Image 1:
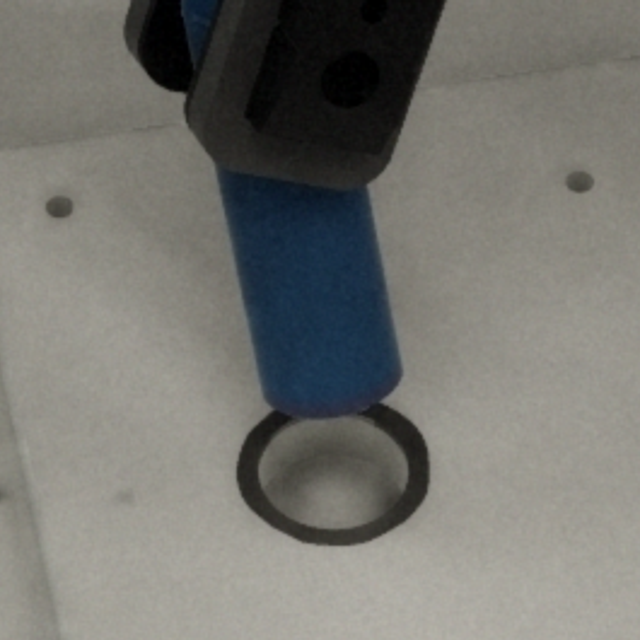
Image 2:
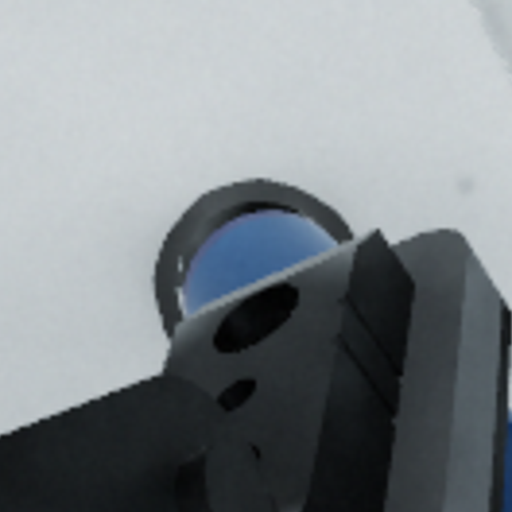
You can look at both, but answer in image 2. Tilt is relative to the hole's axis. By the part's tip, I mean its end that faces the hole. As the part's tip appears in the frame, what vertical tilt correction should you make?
Tip tilted down

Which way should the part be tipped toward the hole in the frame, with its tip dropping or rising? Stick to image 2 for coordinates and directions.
dropping

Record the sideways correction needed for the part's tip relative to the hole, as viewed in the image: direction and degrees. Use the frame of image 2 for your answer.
Right, 15°
